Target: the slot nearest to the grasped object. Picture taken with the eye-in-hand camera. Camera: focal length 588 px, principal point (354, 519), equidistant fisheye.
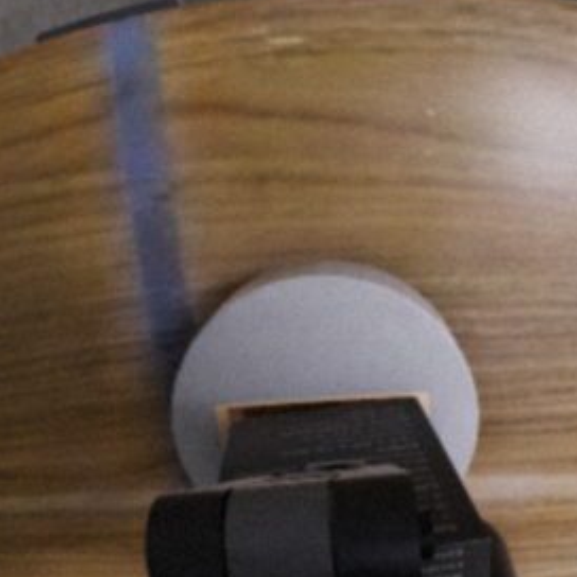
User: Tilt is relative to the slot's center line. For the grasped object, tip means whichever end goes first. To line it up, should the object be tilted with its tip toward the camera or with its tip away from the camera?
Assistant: Tilt it 2.9° with its tip toward the camera.
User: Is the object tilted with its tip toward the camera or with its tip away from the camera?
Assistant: It's tilted 2.9° with its tip away from the camera.
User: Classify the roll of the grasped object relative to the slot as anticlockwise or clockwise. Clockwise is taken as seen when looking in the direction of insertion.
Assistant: anticlockwise
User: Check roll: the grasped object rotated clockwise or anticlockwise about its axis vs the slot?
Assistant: anticlockwise
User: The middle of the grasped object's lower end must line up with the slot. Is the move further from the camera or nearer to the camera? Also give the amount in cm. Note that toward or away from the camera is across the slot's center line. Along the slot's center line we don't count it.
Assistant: 0.0 cm
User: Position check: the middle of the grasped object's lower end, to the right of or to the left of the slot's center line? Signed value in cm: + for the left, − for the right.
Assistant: -0.2
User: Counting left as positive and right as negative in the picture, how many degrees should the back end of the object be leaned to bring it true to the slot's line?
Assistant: 5.4°
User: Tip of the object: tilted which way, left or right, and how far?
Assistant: 5.4° to the left
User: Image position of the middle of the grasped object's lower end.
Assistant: (327, 436)
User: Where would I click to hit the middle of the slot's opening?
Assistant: (323, 430)
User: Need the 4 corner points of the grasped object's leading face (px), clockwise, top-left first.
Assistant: (229, 421), (417, 397), (420, 451), (240, 474)
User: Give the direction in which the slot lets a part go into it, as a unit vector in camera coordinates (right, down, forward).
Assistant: [0.00, -0.57, 0.82]
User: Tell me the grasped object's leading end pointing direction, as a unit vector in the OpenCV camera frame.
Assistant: [-0.10, -0.54, 0.84]
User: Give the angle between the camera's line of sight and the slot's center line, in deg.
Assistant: 26.2
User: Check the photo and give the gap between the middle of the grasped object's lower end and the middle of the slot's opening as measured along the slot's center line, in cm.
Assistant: 0.5
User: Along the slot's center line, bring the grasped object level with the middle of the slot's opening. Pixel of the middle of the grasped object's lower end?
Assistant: (327, 430)
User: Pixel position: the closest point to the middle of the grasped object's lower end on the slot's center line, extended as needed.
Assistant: (322, 436)
